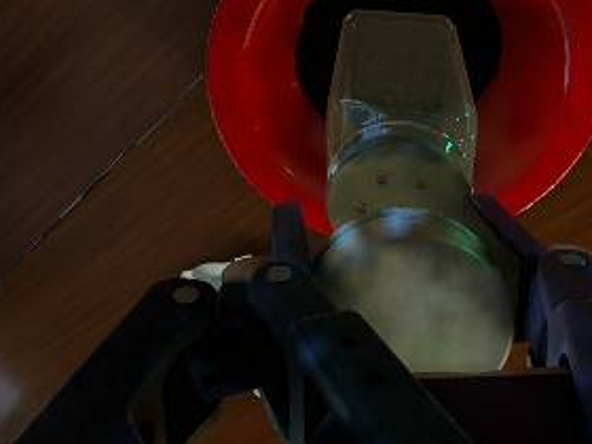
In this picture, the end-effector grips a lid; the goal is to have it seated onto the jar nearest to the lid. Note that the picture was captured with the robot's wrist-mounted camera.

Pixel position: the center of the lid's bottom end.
(403, 299)
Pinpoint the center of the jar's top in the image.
(398, 210)
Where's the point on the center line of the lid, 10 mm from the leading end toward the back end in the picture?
(413, 325)
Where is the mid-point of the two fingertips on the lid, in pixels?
(378, 227)
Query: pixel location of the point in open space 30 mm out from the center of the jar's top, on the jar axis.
(403, 281)
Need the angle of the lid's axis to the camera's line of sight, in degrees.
35
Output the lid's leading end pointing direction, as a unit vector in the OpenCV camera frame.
[0.00, -0.32, 0.95]
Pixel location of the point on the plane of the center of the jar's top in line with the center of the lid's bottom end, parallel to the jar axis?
(397, 211)
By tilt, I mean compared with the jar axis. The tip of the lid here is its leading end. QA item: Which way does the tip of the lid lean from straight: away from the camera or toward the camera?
The tip leans 9° away from the camera.
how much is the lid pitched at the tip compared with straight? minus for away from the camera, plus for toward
-9°
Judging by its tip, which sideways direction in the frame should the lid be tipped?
Right
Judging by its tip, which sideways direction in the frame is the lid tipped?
Left
